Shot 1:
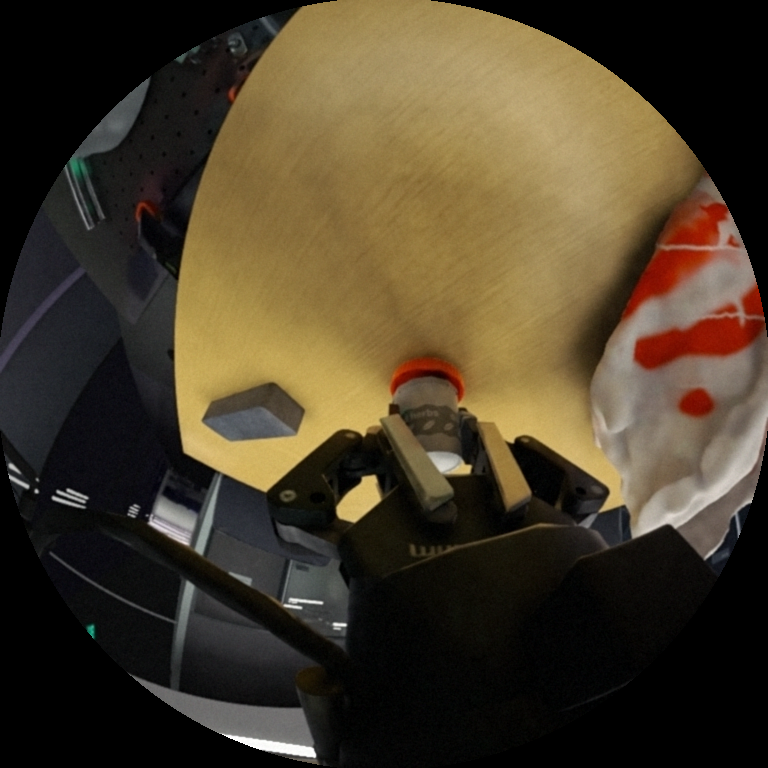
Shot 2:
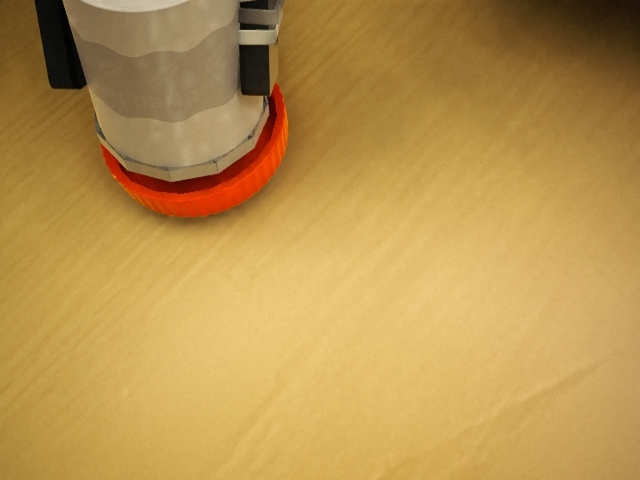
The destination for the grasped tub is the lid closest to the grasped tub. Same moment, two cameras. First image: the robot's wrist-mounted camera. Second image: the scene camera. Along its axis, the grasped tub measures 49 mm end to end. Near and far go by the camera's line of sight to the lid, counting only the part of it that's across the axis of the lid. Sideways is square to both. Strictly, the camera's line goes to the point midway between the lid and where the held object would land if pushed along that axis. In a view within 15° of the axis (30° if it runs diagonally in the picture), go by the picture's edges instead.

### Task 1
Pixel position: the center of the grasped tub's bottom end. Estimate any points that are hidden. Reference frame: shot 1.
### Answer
(425, 398)
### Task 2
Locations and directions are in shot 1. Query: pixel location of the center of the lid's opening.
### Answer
(427, 393)
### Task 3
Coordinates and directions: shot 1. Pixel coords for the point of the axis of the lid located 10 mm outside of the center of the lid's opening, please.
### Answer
(426, 404)
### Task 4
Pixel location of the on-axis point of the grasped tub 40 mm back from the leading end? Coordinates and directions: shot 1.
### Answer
(430, 451)
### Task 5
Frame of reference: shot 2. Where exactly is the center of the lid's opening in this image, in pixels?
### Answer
(191, 120)
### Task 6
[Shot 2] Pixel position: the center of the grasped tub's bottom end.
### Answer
(183, 111)
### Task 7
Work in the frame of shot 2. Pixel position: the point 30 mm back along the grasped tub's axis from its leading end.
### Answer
(162, 23)
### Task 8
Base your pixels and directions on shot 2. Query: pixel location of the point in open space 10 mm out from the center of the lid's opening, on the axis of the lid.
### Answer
(180, 96)
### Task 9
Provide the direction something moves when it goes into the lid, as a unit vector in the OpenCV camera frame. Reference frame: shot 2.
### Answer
[0.12, 0.47, 0.88]
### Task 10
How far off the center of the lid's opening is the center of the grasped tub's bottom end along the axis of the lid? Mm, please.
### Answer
4.7 mm
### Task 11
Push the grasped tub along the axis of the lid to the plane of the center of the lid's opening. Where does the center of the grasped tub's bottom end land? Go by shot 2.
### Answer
(188, 122)
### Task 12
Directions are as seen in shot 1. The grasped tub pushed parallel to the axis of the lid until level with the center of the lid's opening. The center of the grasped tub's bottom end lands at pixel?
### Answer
(425, 393)
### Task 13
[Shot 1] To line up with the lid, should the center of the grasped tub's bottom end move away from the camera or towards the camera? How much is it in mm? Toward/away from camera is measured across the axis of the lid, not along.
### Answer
Towards, 0.6 mm
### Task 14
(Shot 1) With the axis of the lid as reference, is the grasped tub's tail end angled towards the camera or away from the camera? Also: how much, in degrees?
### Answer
Towards, 1°
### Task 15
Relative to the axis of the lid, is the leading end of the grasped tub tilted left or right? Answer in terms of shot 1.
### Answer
Left
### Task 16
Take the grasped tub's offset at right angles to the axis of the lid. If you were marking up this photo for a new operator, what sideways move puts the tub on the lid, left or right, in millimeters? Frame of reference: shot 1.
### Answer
Right, 0.9 mm
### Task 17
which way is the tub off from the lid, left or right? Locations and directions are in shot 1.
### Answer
left
